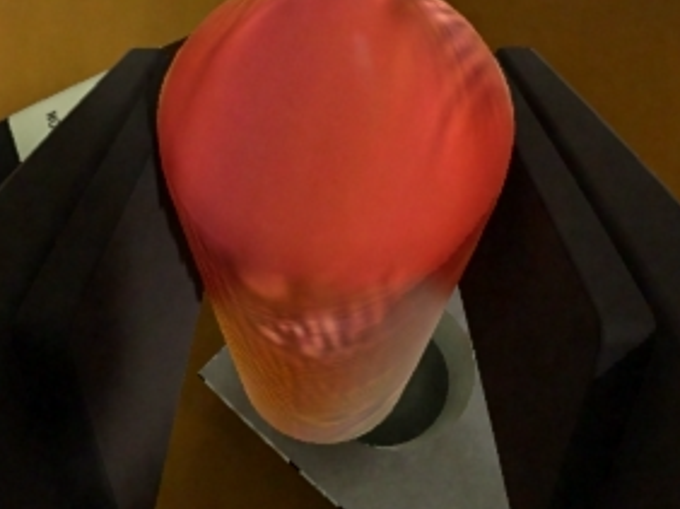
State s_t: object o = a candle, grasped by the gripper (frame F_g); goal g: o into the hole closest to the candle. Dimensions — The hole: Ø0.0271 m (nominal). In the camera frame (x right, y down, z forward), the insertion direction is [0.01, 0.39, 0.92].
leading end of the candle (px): (323, 363)
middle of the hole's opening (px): (395, 369)
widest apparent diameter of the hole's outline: 161 px
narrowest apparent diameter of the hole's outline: 157 px
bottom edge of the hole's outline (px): (396, 450)
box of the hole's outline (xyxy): [314, 291, 474, 449]
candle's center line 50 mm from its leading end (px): (326, 227)
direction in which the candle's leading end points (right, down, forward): [0.00, 0.54, 0.84]
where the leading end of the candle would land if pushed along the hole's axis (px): (324, 367)
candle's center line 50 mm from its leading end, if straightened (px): (321, 314)
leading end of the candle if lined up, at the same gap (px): (399, 366)

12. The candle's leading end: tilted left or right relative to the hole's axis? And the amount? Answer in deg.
left, 1°

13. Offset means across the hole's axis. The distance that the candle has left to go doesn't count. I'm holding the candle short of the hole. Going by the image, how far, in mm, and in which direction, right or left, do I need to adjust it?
11.9 mm, right

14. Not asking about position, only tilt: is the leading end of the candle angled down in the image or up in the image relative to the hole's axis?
down

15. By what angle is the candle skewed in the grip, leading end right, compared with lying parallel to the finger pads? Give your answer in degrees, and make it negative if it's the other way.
-1

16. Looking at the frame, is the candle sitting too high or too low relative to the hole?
Too high

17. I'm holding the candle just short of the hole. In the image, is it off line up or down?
up
